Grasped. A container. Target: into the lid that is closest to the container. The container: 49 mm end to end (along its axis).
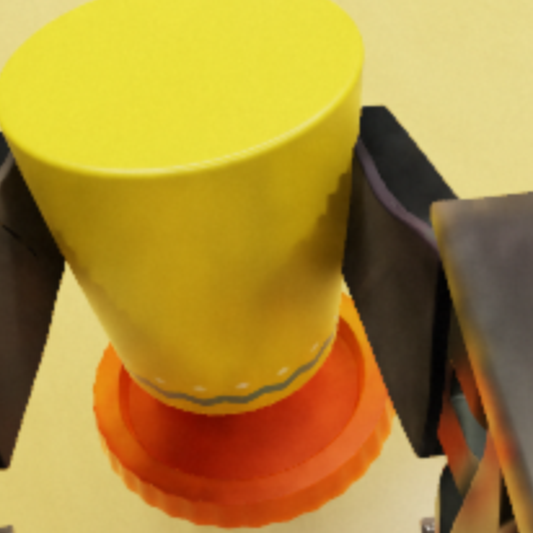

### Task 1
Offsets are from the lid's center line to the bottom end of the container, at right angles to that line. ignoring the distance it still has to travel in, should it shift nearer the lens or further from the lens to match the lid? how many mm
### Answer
nearer the lens, 4.6 mm

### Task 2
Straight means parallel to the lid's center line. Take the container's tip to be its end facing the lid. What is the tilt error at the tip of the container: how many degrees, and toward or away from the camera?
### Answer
3.6° away from the camera
